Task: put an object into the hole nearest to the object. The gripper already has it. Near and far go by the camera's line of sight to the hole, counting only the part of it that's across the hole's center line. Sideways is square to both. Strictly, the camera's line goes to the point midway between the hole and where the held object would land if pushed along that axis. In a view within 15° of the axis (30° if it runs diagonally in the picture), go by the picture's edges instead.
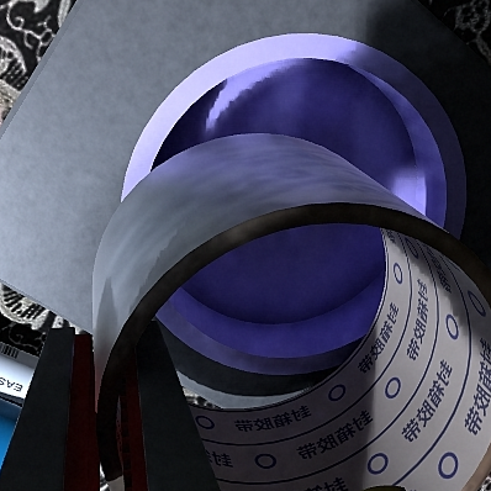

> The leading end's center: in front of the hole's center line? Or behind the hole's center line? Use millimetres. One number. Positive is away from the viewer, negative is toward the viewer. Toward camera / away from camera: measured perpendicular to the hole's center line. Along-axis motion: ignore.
7.4

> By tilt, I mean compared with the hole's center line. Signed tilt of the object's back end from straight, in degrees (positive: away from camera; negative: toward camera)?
+3°

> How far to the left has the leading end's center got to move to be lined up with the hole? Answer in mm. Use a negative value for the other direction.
-18.6

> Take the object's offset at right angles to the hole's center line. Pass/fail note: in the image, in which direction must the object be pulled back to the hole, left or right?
Right

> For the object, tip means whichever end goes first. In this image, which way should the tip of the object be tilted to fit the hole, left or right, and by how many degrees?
Right, 3 degrees

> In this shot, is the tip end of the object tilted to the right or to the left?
It's tilted to the left.

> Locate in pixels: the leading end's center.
(250, 287)

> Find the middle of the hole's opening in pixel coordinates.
(297, 220)

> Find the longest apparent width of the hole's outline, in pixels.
312

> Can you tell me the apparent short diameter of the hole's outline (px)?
289

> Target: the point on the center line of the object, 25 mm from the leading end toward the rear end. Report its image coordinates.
(272, 331)

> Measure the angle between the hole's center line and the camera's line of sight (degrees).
20

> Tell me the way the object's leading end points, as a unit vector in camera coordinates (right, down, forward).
[-0.19, -0.41, 0.89]

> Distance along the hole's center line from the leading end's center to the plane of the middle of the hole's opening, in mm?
8.4 mm

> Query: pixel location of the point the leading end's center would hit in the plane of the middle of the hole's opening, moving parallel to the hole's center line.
(246, 276)

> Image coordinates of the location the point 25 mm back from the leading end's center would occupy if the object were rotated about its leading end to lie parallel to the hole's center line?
(265, 329)
